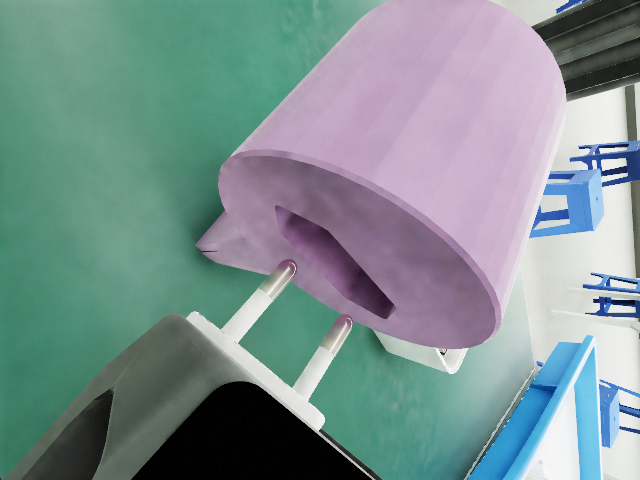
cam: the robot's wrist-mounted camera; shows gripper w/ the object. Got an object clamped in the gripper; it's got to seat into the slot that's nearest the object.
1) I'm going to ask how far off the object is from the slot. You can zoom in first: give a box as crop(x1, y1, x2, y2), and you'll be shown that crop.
crop(160, 110, 490, 440)
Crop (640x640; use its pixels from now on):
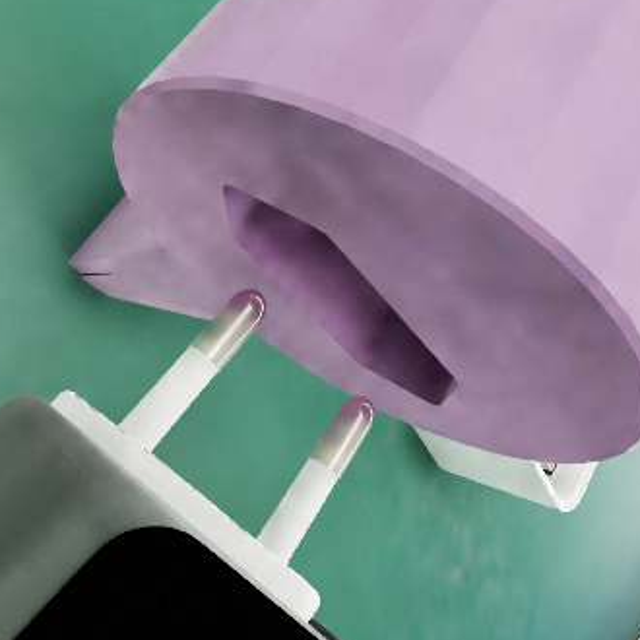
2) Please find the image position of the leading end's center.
(315, 348)
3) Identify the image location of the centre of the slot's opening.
(344, 310)
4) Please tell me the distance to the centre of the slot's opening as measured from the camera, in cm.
6.1 cm
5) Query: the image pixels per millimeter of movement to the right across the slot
10.2
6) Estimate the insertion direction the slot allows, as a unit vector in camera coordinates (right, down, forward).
[0.51, -0.76, 0.40]
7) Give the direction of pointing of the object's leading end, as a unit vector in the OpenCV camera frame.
[0.57, -0.71, 0.42]
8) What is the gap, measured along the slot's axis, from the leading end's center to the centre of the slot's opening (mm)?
2
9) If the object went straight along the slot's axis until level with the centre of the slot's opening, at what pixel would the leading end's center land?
(326, 330)
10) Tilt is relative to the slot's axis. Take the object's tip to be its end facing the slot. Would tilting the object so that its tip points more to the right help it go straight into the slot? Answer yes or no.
no
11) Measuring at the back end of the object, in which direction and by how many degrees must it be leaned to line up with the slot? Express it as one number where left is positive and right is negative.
-4.6°
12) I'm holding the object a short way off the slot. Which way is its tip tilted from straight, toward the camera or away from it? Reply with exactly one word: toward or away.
away
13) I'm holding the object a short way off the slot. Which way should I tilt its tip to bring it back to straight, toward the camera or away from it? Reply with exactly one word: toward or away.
toward
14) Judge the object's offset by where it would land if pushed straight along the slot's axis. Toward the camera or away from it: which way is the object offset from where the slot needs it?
Away
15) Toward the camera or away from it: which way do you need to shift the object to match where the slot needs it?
Toward
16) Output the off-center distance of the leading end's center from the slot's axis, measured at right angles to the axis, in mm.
9
